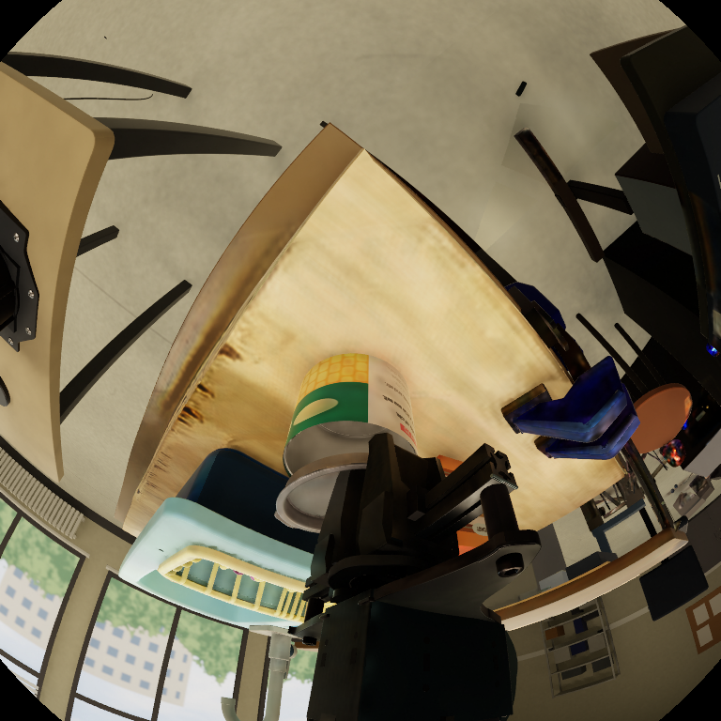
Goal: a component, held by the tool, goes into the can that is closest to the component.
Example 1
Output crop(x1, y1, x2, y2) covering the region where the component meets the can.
crop(200, 340, 440, 580)
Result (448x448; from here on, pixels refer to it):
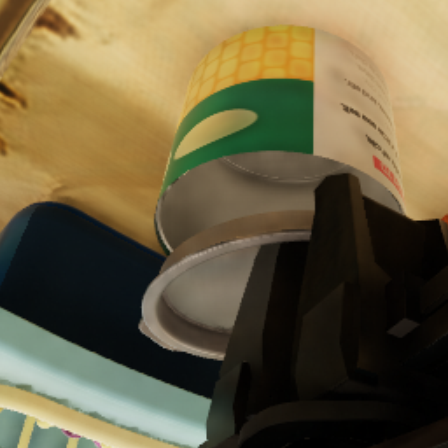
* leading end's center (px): (276, 277)
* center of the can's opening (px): (280, 234)
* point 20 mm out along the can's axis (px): (277, 300)
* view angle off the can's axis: 53°
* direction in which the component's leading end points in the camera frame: [-0.17, -0.60, 0.78]
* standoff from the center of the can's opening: 0.013 m
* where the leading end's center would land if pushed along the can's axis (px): (278, 237)
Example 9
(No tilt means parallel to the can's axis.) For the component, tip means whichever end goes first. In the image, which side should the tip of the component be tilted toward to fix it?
Right
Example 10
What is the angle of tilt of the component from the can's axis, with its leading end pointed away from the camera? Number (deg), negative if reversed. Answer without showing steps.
-3
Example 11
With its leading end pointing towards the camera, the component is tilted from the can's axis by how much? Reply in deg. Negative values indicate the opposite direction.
3
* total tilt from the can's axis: 12°
